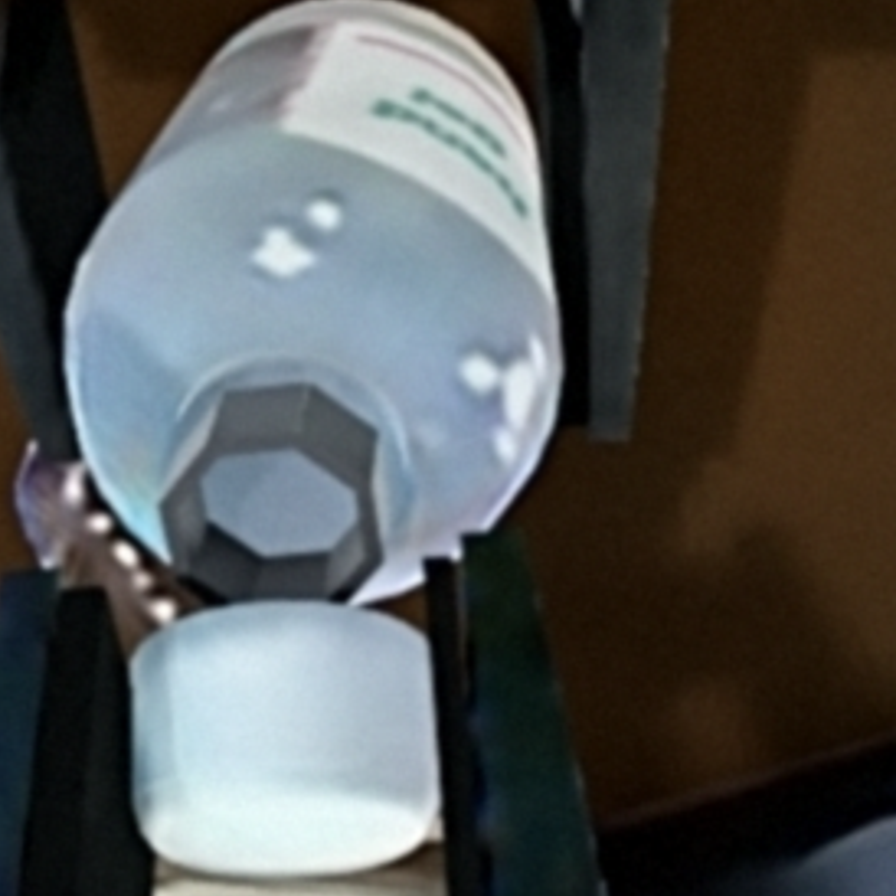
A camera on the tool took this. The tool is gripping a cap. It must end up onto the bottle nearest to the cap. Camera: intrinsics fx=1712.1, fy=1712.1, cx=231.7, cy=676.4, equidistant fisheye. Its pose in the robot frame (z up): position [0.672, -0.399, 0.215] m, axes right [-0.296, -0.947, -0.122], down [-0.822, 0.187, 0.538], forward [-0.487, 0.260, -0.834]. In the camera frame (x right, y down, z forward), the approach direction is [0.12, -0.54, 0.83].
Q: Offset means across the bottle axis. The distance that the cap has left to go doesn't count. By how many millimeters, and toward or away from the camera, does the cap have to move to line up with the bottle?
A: 6.8 mm toward the camera.

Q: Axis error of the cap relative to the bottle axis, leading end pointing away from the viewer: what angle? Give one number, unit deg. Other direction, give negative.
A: -33

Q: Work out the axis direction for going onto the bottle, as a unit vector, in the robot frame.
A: [0.00, 0.00, -1.00]

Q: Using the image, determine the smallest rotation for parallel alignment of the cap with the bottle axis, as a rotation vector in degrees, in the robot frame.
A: [3, 34, 0]

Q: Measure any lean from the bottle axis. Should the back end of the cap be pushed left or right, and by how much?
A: Left, 12°
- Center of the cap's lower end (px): (282, 667)
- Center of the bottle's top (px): (271, 535)
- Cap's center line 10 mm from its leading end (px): (286, 798)
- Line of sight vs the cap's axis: 66 degrees
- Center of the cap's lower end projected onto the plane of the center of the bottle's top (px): (291, 619)
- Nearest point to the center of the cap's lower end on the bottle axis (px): (261, 581)
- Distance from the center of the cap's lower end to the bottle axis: 7.3 mm
